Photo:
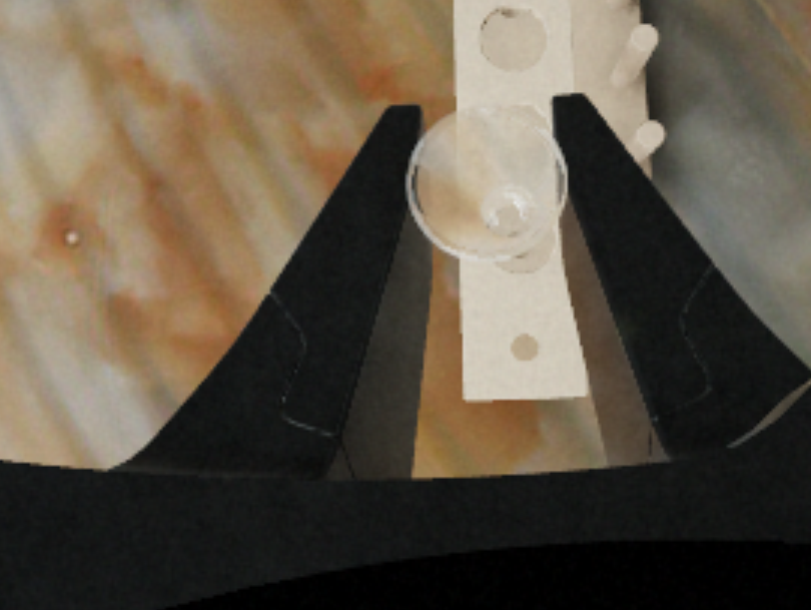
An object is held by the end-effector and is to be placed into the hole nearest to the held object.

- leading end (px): (509, 211)
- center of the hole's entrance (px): (520, 238)
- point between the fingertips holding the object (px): (477, 131)
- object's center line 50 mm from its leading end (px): (506, 207)
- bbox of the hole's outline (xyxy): [485, 203, 556, 273]
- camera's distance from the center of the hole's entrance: 30.6 cm
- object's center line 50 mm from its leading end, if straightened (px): (508, 199)
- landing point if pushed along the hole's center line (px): (509, 215)
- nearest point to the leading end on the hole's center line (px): (521, 236)

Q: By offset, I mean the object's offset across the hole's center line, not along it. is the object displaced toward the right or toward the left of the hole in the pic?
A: toward the left

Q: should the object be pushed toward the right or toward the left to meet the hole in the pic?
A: toward the right

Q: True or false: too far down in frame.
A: False

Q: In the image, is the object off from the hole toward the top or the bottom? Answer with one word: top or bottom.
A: top

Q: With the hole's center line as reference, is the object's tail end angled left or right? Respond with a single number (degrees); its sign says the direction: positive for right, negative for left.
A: -1

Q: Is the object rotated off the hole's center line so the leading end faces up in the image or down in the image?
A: up

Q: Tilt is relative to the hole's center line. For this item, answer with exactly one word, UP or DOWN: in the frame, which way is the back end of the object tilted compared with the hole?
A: DOWN
